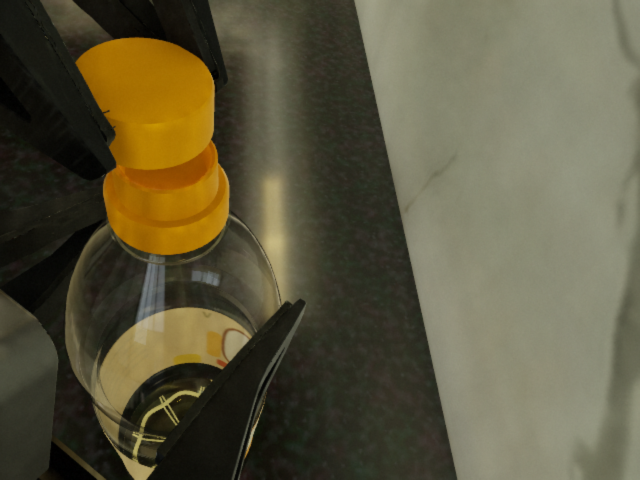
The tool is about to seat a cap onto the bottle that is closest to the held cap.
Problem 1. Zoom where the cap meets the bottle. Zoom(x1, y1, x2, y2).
zoom(40, 30, 260, 250)
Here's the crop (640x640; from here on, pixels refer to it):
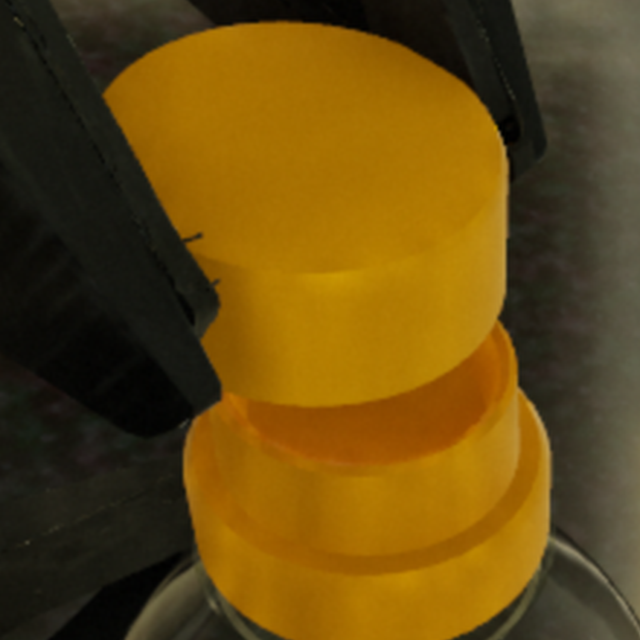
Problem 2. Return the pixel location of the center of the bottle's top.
(364, 359)
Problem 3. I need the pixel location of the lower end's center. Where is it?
(316, 270)
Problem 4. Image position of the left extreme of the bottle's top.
(200, 365)
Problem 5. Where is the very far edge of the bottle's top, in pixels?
(353, 256)
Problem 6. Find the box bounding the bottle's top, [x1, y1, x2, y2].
[202, 257, 517, 473]
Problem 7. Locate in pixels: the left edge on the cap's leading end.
(112, 273)
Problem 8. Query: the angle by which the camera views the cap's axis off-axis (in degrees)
48°
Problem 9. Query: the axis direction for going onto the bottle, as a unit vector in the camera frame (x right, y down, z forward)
[-0.19, 0.58, 0.79]
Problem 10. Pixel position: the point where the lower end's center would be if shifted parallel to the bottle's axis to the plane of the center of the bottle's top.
(324, 346)
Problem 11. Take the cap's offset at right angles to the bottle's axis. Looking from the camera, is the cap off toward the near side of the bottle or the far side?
Far side
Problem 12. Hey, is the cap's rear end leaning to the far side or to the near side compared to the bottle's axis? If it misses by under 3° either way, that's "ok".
ok
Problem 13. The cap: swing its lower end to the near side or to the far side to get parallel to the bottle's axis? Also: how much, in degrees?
Near side, 1°
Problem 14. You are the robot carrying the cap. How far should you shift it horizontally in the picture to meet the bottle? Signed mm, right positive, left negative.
+3.0 mm
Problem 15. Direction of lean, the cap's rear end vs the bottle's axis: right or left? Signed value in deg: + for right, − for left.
1
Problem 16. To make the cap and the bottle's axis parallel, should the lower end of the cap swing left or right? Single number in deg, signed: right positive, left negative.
1
